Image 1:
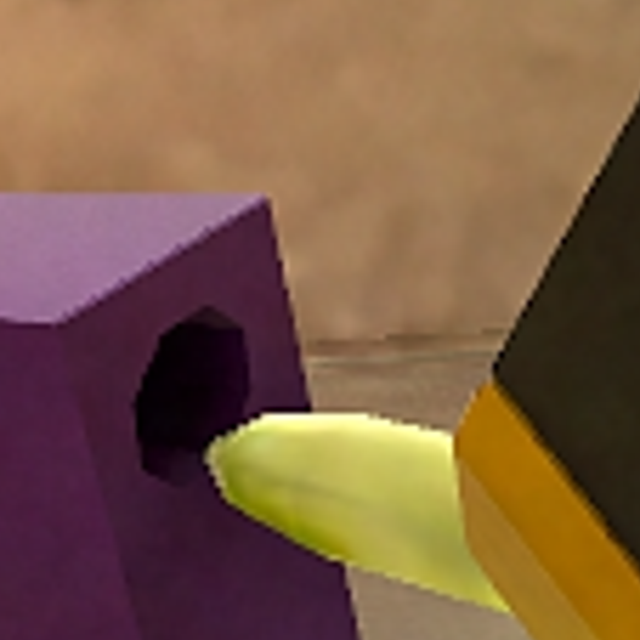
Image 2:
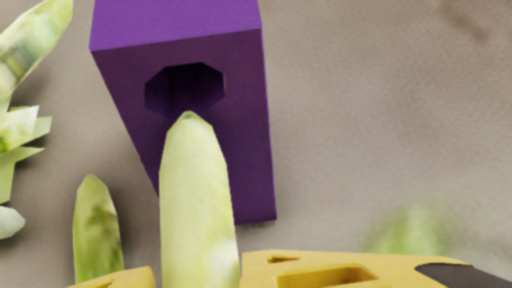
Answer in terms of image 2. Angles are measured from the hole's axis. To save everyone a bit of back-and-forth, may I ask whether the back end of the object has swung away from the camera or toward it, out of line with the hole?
Away

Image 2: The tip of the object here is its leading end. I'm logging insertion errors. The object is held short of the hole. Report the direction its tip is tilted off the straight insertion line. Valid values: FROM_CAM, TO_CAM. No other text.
TO_CAM

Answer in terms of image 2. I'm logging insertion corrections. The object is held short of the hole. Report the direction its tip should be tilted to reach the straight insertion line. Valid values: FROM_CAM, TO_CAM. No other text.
FROM_CAM

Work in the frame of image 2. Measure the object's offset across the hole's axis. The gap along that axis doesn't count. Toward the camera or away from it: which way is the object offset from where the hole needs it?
Away

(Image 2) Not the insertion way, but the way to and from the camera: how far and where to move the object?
5 mm closer to the camera

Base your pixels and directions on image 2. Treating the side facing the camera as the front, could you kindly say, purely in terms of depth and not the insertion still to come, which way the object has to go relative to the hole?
Toward the front

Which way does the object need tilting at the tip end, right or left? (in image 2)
Right

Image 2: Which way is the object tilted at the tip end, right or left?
Left
